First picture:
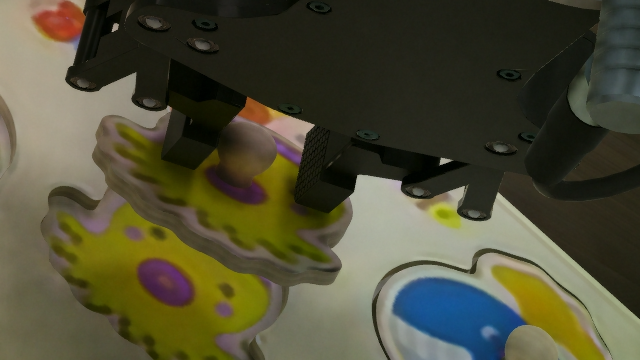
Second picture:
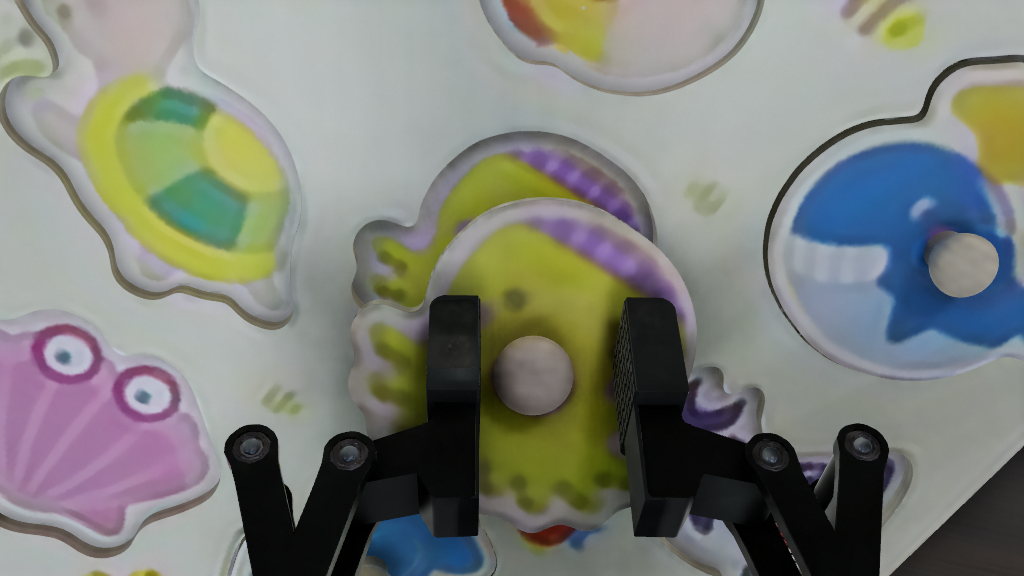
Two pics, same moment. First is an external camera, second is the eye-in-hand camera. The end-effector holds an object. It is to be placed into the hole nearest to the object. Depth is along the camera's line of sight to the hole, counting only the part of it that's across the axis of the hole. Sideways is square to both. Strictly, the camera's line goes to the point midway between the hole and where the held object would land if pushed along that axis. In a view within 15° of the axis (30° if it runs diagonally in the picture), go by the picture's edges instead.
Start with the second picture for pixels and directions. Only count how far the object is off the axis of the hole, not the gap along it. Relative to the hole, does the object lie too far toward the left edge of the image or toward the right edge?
It lies too far toward the left edge.

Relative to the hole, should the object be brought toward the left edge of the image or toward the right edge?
It should be brought toward the right edge.

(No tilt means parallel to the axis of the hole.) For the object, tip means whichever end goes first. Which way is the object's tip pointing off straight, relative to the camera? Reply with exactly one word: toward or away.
away

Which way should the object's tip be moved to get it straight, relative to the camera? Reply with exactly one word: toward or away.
toward

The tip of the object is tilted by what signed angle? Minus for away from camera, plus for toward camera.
-14°

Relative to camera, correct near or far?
Near

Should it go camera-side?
Yes.
